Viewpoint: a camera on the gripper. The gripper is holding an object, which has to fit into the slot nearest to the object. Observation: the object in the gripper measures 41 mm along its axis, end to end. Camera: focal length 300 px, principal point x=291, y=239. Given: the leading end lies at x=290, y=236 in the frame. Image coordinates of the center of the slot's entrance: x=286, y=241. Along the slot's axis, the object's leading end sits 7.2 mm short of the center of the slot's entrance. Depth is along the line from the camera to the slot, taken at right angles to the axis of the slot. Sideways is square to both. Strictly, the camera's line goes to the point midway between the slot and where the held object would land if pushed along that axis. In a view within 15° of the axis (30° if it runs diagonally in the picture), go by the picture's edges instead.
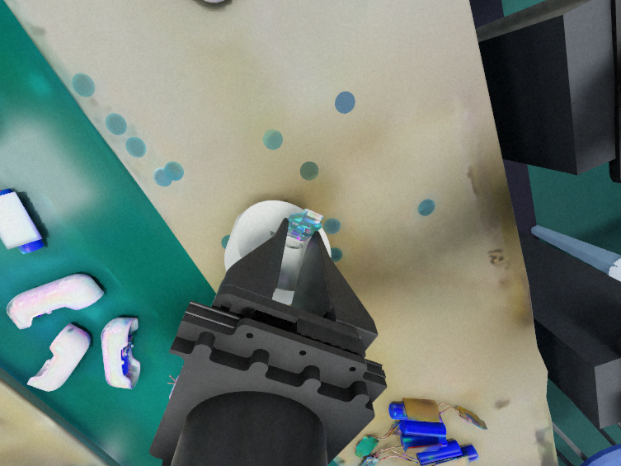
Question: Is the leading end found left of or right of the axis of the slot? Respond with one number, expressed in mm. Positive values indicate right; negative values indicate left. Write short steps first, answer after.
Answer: Leading end at x=290, y=236, slot at x=286, y=241
Gap along the axis ≈ 7.2 mm
Pushed straight in, it lands at x=286, y=241
Its miss has a component of 0.4 px right
Scale that way ≈ 1.42 px/mm
Offset = 0.4 / 1.42 = 0.3 mm
=> 0.3

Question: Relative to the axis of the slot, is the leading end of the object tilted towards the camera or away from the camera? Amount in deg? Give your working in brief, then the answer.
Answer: If it were straight, the object would be seen about 39° from end-on
It's seen about 28° from end-on
Its back end leans 39 - 28 = 11° towards the camera, so its leading end points away from the camera
=> Away, 11°

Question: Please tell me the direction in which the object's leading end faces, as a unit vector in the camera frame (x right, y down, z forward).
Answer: [-0.34, 0.32, 0.88]

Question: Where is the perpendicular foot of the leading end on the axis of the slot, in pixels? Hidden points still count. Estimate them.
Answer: x=290, y=236

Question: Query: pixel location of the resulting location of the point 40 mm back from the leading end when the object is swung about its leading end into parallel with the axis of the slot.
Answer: x=317, y=202
